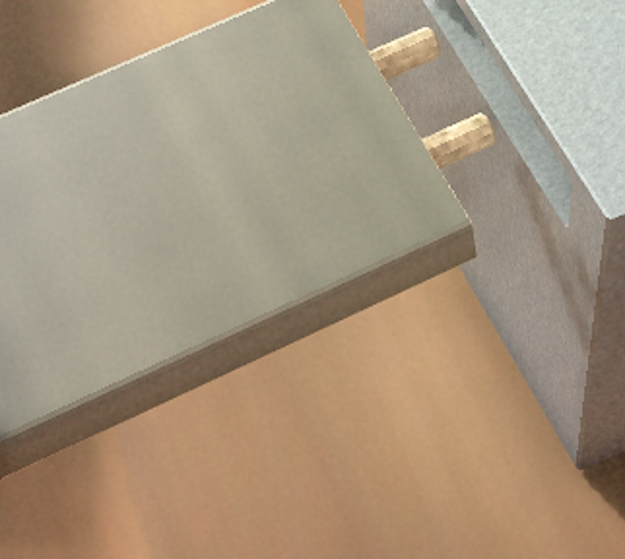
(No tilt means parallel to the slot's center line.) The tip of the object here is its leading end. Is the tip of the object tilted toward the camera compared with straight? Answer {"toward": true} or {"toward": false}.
{"toward": true}
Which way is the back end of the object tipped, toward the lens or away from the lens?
Away from the lens
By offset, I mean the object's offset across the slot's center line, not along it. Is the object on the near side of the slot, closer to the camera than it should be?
Yes
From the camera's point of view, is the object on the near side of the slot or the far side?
The near side.
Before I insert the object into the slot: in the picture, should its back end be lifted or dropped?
Lifted
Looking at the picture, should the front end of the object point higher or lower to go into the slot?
lower
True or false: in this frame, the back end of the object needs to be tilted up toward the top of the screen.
True
